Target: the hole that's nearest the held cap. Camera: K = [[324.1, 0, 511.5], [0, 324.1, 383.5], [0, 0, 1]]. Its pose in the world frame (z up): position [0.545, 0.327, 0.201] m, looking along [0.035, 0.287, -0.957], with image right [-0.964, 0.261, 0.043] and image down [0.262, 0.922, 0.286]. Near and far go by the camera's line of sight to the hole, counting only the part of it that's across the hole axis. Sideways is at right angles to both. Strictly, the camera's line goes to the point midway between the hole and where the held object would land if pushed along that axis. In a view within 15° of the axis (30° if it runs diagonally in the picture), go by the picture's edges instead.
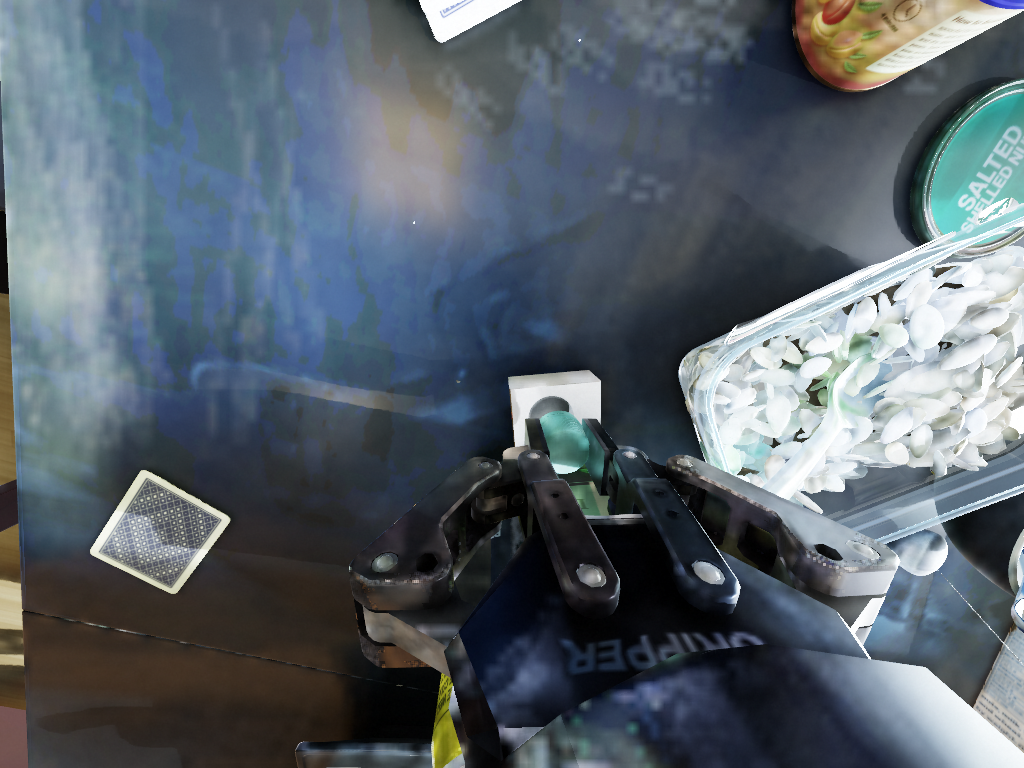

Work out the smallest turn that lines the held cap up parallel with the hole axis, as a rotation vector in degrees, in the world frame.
[5, -2, 0]
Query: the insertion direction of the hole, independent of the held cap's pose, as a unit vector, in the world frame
[0.00, 0.00, -1.00]
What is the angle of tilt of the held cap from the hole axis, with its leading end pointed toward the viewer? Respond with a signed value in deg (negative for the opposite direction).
5
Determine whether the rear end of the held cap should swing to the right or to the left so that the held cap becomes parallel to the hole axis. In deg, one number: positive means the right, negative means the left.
2
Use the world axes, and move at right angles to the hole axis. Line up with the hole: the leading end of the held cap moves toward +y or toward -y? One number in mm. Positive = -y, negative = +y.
1.5
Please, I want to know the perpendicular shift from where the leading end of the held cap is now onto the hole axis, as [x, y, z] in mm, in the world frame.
[0.6, -1.5, 0.0]
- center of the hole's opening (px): (551, 417)
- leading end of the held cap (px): (557, 431)
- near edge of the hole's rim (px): (542, 397)
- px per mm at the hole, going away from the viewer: 1.6
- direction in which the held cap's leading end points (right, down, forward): [-0.04, -0.37, 0.93]
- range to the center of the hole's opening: 19.2 cm
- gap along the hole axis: 16.2 mm
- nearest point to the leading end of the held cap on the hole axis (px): (555, 429)
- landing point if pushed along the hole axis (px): (552, 419)
